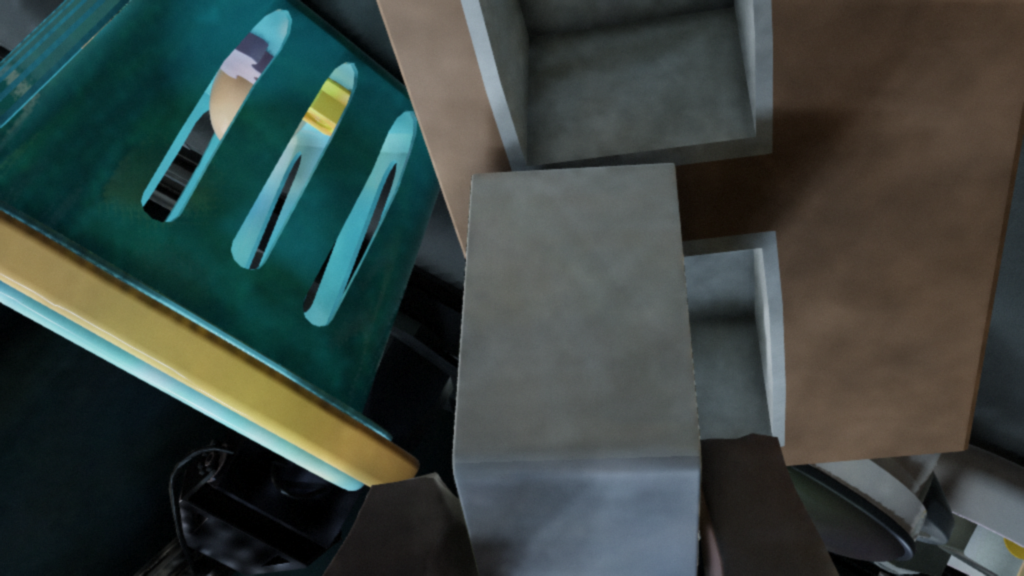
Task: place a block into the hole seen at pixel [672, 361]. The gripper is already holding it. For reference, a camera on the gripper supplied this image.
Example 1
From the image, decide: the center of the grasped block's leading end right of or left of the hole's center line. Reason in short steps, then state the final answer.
Leading end at (582, 277), hole at (672, 361)
Gap along the axis ≈ 2.7 mm
Pushed straight in, it lands at (581, 260)
Its miss has a component of 84.9 px left
Scale that way ≈ 8.06 px/mm
Offset = 84.9 / 8.06 = 10.5 mm
Answer: Left

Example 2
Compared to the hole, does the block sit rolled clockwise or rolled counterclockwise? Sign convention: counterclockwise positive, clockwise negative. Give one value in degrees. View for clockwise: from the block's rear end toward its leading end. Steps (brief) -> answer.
Across its leading end, its midline runs from (491, 281) to (673, 273)
Matched to the hole, that would run from (493, 287) to (673, 267)
So it's rolled about 5° clockwise
Answer: -5

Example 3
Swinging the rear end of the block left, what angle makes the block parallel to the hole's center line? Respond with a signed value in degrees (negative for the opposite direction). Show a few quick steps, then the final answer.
Leading end at (582, 277)
30 mm back along its center line: (585, 503)
If it were straight, that would be at (587, 504)
The difference has a component of 1.6 px left
At about 9.96 px/mm, that's 1.6 / 9.96 = 0.2 mm
Its rear end leans asin(0.2 / 30) = 0° that way
Answer: 0

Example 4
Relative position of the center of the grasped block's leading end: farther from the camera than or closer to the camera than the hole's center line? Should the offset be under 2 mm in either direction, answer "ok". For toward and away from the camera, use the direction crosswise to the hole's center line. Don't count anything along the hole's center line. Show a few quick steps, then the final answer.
Leading end at (582, 277), hole at (672, 361)
Gap along the axis ≈ 2.7 mm
Pushed straight in, it lands at (581, 260)
Its miss has a component of 105.9 px closer to the camera
Scale that way ≈ 5.02 px/mm
Offset = 105.9 / 5.02 = 21.1 mm
Answer: Closer

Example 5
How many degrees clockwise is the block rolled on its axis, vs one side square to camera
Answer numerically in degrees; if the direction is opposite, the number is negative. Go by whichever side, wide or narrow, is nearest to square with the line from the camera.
-3

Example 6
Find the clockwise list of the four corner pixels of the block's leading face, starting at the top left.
(471, 166), (674, 155), (673, 369), (508, 375)

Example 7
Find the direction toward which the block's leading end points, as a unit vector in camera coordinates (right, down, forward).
[0.03, -0.76, 0.65]

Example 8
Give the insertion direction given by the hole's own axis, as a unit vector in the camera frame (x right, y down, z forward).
[0.02, -0.77, 0.64]

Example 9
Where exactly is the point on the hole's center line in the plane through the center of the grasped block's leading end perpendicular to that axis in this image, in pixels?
(674, 378)
